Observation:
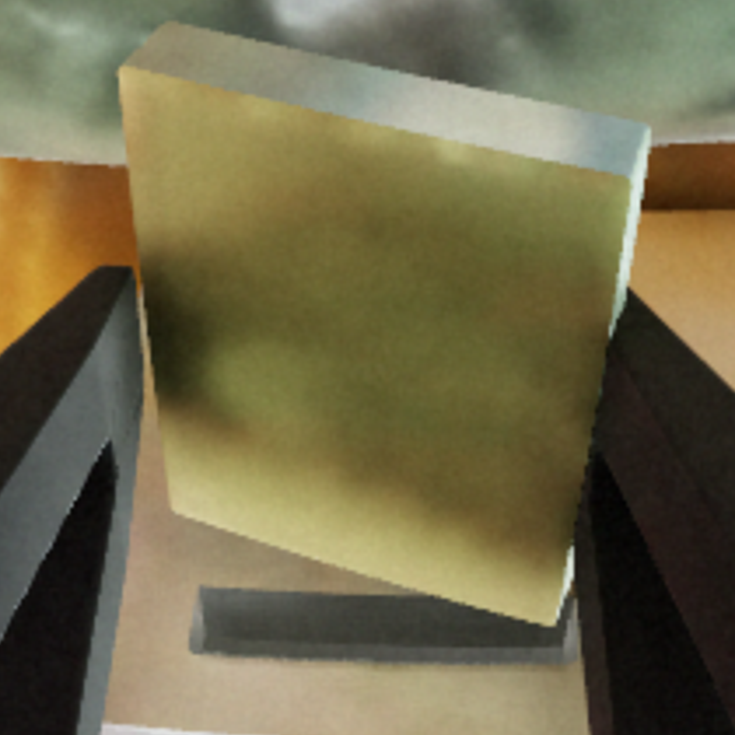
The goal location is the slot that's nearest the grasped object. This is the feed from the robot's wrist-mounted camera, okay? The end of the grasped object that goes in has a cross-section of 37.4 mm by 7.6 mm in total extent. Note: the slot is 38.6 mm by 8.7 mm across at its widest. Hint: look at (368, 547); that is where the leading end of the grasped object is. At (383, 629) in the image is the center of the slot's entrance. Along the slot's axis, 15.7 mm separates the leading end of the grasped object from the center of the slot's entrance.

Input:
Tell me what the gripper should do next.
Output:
Roll the grasped object 18.9° counterclockwise, as seen from its back end. Move the grasped object 1.6 mm right and 0.9 mm farther from the camera. Then guide it straight in.

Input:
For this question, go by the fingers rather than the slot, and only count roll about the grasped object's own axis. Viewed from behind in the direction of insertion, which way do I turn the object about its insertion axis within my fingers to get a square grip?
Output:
Anticlockwise

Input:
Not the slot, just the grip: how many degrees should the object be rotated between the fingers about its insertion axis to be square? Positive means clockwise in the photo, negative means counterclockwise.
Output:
-20.8°

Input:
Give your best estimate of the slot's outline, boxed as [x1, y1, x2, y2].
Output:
[186, 585, 578, 665]

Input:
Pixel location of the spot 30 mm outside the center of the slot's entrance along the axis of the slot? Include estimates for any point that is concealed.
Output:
(389, 443)

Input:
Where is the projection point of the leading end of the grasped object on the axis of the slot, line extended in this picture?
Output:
(386, 540)

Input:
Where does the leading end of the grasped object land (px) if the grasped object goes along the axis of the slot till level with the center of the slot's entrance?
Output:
(367, 636)
